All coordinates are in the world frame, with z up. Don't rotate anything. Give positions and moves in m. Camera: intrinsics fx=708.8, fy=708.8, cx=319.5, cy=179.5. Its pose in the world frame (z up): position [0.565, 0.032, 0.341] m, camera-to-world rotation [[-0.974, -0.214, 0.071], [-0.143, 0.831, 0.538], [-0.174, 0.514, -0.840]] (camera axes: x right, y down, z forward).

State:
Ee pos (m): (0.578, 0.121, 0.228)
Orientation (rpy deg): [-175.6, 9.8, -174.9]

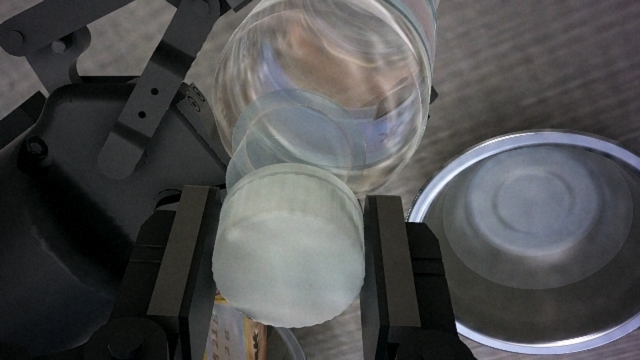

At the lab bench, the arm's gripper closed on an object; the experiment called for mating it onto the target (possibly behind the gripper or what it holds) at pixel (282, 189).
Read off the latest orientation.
[-175.6, 9.8, -174.9]

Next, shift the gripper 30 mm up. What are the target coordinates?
(0.578, 0.121, 0.258)

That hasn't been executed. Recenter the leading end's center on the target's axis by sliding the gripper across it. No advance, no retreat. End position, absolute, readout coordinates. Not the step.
(0.582, 0.115, 0.228)
